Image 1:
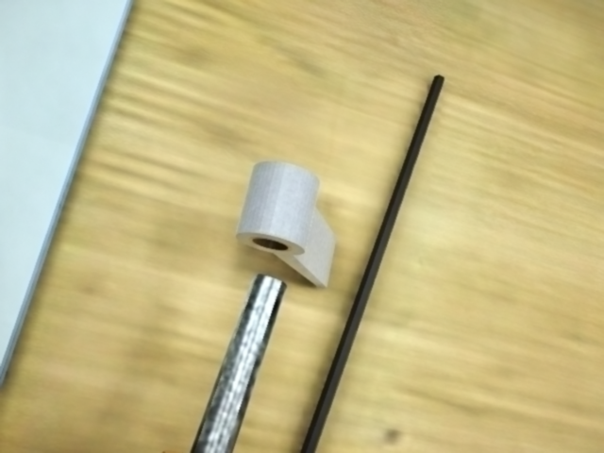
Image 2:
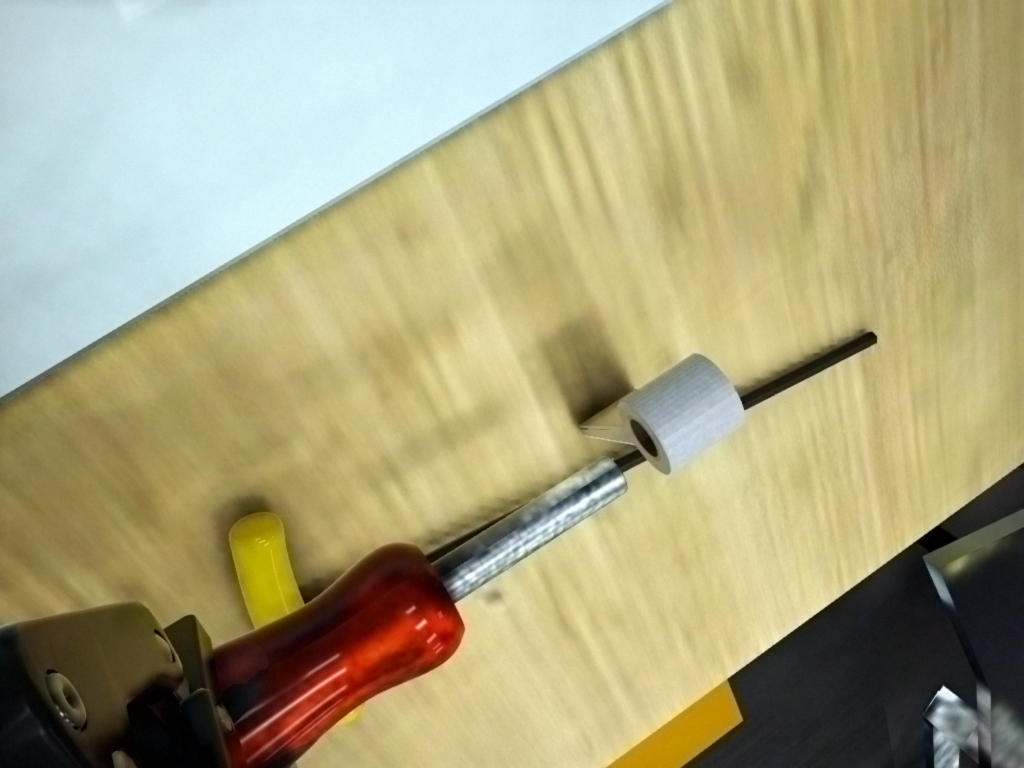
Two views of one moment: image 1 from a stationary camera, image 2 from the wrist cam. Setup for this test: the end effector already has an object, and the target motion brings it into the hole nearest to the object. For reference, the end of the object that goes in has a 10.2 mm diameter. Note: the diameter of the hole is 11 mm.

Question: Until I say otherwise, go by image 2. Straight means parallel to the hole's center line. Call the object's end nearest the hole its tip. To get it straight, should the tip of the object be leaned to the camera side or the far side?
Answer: Lean it 8° to the camera side.

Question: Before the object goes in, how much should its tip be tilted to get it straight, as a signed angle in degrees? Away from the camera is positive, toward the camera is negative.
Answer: -8°

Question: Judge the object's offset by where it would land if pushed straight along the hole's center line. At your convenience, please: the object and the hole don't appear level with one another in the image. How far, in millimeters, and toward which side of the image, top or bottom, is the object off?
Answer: Toward the bottom, 3 mm

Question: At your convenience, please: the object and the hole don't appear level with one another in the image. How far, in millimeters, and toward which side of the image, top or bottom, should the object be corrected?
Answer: Toward the top, 3 mm
